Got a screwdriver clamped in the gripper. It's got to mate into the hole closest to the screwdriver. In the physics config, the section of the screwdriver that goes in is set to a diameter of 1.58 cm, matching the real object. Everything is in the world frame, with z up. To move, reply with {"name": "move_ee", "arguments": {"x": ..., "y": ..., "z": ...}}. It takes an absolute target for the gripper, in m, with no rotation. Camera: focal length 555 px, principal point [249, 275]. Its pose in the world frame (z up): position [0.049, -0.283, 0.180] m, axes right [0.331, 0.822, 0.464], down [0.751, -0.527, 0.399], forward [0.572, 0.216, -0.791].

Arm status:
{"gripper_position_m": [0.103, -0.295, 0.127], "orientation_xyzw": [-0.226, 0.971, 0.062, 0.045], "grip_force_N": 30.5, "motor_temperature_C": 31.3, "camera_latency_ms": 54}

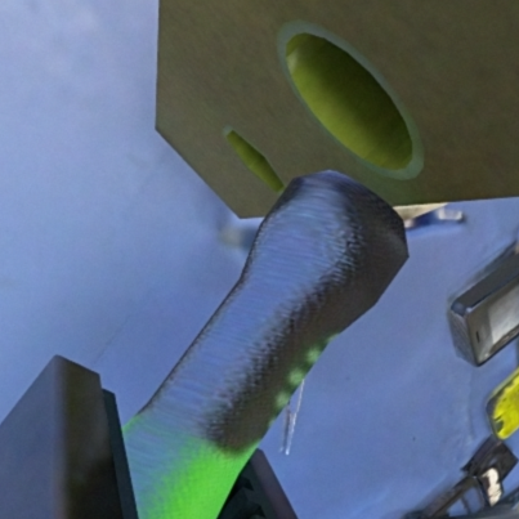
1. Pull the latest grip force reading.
30.5 N

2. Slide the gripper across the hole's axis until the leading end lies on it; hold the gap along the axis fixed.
{"name": "move_ee", "arguments": {"x": 0.093, "y": -0.298, "z": 0.127}}

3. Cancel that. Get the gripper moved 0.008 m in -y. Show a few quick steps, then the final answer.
Now at [0.103, -0.295, 0.127]
Move by [0.000, -0.008, 0.000]
x: 0.103 + 0.000 = 0.103
y: -0.295 - 0.008 = -0.303
z: 0.127 + 0.000 = 0.127
So: {"name": "move_ee", "arguments": {"x": 0.103, "y": -0.303, "z": 0.127}}
